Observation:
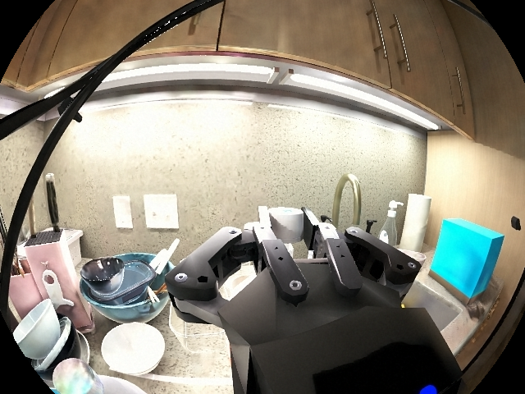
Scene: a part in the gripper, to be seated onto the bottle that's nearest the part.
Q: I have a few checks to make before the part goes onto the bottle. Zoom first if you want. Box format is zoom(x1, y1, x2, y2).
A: zoom(220, 170, 320, 270)
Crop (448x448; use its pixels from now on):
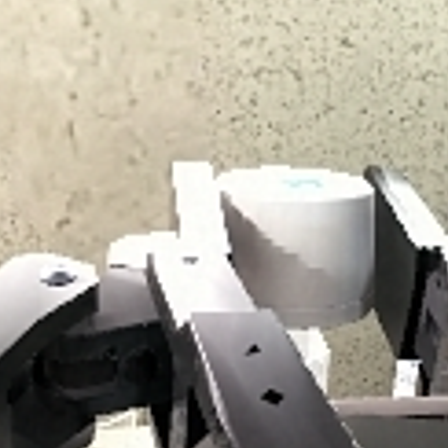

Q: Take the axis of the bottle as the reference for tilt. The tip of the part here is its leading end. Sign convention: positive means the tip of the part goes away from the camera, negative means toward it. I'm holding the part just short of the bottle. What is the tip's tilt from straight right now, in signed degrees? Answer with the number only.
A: -2.4

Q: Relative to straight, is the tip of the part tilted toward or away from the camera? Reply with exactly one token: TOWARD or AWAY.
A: TOWARD

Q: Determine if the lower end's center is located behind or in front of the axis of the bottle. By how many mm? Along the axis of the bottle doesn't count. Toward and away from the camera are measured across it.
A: 4.1 mm behind

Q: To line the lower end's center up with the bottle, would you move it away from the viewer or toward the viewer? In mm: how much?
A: 4.1 mm toward

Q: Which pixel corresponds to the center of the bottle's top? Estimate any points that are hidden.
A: [258, 341]

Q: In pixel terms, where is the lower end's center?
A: [287, 301]

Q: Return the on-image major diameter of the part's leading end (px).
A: 172

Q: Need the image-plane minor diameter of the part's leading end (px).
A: 54

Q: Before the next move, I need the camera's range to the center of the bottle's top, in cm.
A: 16.7 cm

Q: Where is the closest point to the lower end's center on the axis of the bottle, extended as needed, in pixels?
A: [260, 307]

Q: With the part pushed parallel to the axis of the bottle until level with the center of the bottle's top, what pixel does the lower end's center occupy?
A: [284, 335]

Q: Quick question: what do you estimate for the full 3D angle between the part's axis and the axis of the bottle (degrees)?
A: 2.5

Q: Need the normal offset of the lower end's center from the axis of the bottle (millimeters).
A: 6.4
